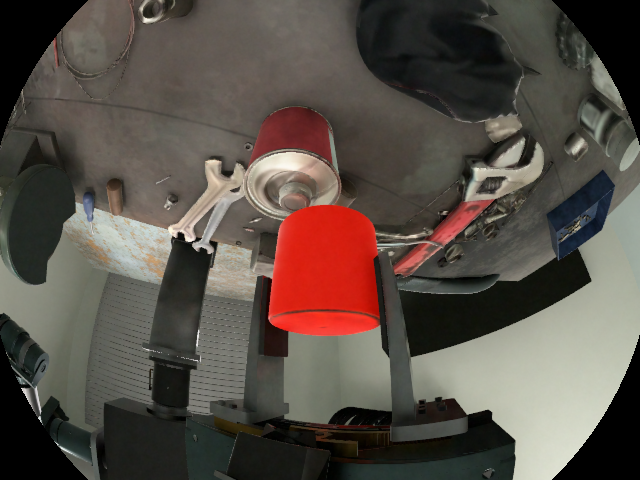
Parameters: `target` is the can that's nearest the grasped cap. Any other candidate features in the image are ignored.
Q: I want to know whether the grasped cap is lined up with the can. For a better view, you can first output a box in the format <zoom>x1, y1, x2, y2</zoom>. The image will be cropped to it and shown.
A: <zoom>230, 150, 430, 350</zoom>
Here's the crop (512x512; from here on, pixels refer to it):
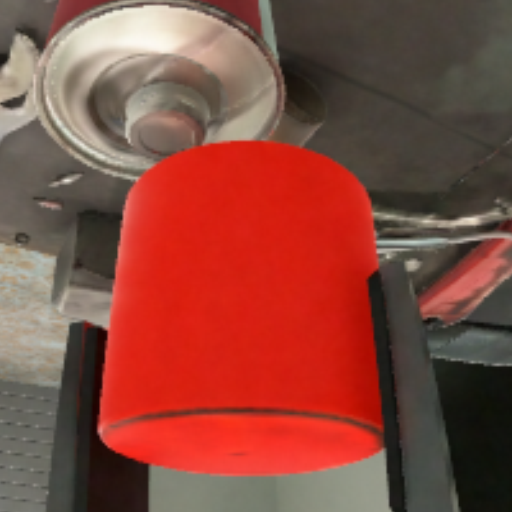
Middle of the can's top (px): x=166, y=137
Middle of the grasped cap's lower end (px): x=248, y=225
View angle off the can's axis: 47°
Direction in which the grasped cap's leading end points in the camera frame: [0.02, -0.82, 0.57]
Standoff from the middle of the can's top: 32.1 mm
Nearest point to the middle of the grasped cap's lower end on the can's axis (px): x=162, y=238
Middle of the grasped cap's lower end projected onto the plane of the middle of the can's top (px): x=241, y=123
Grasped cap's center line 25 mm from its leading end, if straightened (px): x=254, y=325
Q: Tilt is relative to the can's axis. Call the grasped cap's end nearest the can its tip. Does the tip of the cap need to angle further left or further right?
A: Further left
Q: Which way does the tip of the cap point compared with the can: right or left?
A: Right
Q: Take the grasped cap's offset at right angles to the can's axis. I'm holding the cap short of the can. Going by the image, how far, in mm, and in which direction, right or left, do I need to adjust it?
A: 19.8 mm, left
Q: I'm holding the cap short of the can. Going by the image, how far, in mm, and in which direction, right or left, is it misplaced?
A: 19.8 mm, right
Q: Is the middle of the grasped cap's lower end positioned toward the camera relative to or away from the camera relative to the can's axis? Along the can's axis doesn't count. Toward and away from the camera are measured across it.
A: Toward
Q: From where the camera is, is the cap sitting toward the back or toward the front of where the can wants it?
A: front
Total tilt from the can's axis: 3°
